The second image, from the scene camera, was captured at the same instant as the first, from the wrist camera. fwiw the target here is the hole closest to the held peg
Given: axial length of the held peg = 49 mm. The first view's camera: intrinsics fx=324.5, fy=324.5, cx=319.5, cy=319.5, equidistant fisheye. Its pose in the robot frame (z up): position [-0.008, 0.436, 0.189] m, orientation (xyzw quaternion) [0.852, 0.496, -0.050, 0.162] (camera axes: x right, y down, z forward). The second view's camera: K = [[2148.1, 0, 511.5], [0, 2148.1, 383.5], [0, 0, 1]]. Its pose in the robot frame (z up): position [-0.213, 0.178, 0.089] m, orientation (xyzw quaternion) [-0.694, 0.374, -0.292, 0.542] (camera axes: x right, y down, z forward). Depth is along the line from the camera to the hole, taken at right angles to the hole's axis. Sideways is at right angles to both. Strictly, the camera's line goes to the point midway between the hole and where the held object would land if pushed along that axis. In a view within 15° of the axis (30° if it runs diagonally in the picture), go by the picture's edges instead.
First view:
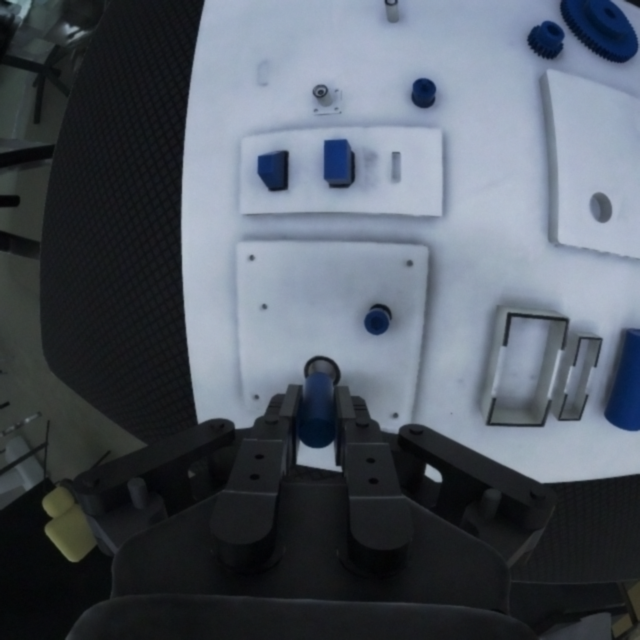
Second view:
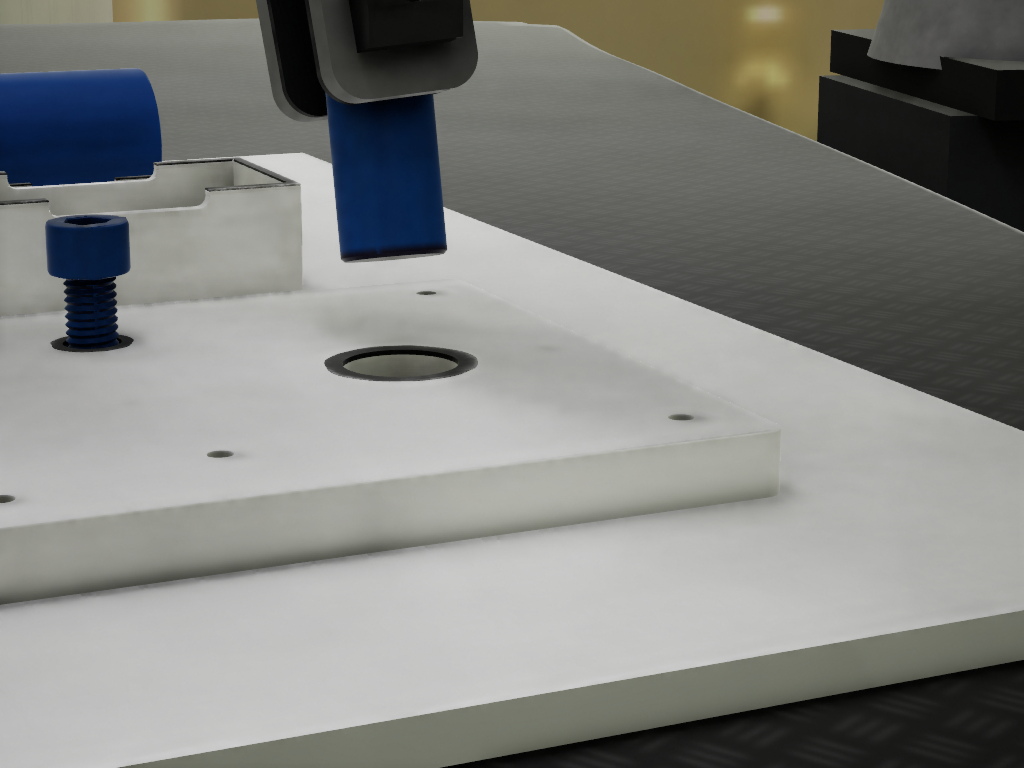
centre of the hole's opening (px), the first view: (321,373)
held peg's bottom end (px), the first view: (318,384)
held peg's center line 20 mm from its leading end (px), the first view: (318,401)
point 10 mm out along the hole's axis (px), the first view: (317,380)
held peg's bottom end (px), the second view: (394,258)
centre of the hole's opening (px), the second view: (400,362)
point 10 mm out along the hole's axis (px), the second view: (399,296)
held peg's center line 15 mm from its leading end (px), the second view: (385,155)
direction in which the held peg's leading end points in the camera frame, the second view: [0.09, 1.00, 0.03]
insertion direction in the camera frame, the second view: [0.00, 0.97, 0.24]
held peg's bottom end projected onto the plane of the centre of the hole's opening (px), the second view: (395,360)
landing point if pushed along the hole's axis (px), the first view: (325,373)
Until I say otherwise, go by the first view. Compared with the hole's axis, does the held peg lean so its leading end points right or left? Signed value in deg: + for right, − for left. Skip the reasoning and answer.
-12
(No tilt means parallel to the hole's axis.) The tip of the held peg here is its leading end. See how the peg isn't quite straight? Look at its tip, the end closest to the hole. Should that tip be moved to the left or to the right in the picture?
Right
